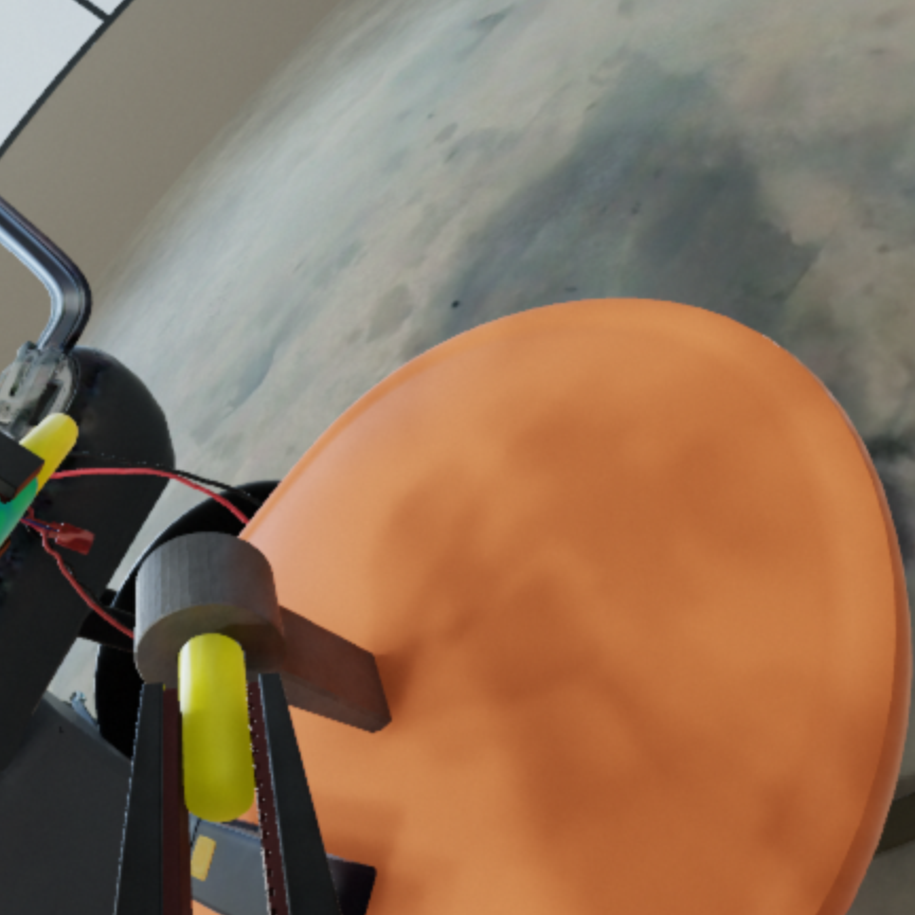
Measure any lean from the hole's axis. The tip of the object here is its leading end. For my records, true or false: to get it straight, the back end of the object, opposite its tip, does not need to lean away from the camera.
False
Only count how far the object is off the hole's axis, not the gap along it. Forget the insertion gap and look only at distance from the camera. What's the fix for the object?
Move it away from the camera.
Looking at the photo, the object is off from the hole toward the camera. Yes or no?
Yes
